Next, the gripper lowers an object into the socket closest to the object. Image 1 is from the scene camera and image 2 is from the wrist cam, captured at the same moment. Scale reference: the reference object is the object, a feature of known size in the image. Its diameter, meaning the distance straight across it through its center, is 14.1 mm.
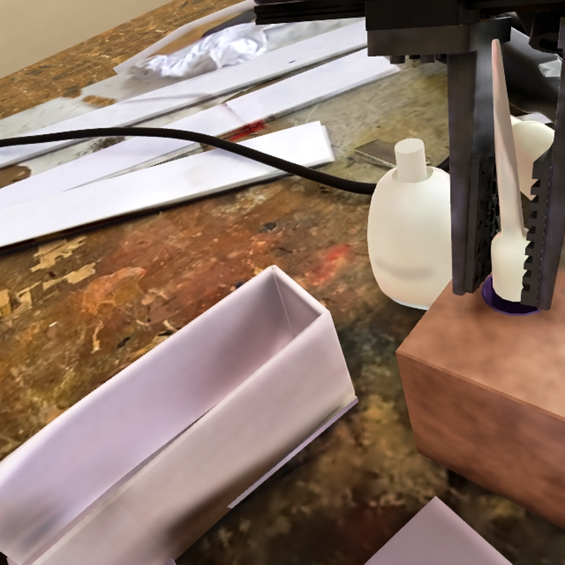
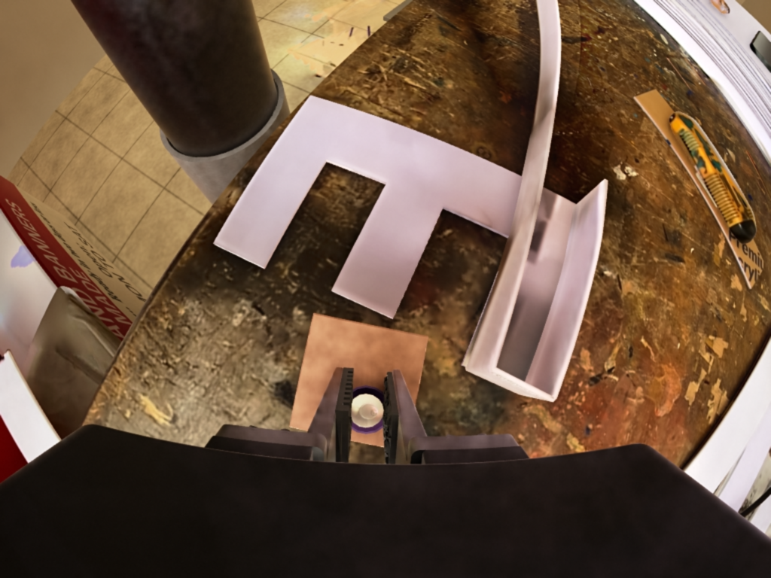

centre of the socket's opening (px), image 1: (517, 290)
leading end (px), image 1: (518, 283)
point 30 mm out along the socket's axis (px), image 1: (516, 211)
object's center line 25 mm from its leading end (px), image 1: (512, 222)
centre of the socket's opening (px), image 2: (366, 409)
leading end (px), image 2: (365, 410)
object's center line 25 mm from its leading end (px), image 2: (367, 411)
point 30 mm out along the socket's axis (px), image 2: (365, 418)
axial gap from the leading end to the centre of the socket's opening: 3 mm
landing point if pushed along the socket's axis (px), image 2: (365, 410)
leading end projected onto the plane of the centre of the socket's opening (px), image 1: (518, 290)
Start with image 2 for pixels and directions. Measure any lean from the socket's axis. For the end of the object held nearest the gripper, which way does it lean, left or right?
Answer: right
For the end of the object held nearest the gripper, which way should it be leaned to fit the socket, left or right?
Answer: left
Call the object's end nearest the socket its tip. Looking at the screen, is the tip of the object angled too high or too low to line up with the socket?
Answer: Too low
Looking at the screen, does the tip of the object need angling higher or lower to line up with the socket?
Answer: Higher
